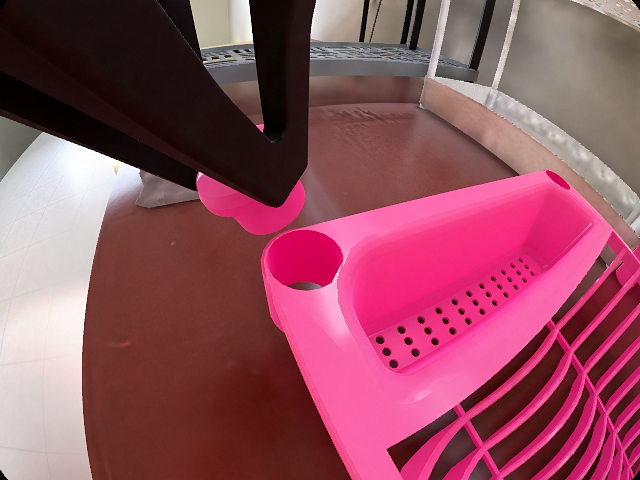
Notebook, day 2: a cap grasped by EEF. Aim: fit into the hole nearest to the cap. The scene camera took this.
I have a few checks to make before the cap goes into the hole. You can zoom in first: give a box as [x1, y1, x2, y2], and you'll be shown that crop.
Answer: [190, 140, 380, 330]
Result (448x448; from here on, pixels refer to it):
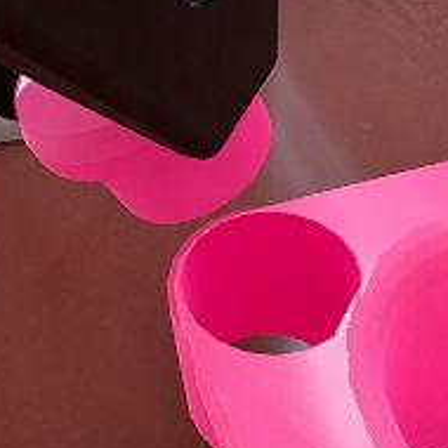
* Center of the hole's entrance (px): (272, 277)
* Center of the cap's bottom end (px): (191, 151)
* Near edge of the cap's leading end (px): (194, 219)
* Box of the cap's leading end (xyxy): [117, 88, 271, 223]
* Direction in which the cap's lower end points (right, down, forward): [0.28, 0.52, 0.81]
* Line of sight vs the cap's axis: 48°
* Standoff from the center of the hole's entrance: 12.2 mm
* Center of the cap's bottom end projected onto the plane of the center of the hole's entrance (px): (196, 217)

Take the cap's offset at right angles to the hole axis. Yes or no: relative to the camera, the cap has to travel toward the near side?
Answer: Yes

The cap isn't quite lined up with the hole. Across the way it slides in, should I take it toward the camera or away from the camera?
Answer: toward

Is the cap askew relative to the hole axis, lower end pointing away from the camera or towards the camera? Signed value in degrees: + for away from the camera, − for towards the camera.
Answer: 8
